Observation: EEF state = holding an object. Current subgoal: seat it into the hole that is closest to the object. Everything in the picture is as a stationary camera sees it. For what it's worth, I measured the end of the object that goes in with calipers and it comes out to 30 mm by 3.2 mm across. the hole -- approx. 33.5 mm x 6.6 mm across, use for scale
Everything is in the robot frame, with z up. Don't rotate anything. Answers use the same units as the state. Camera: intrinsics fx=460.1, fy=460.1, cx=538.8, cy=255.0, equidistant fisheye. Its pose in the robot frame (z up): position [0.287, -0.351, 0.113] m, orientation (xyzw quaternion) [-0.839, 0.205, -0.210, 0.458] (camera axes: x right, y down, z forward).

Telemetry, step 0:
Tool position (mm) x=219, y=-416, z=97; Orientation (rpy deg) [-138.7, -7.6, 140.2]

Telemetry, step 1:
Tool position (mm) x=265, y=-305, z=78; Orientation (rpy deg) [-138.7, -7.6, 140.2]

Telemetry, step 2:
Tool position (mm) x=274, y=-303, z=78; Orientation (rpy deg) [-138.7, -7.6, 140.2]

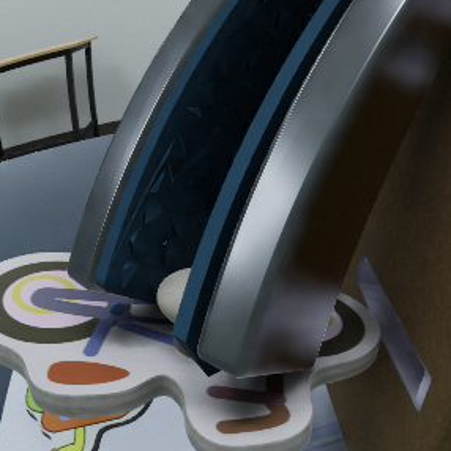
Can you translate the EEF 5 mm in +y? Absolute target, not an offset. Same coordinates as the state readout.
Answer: x=274, y=-298, z=78
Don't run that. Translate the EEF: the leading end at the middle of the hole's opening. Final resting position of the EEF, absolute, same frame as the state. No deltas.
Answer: x=276, y=-303, z=79
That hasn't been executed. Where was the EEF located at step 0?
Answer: x=219, y=-416, z=97
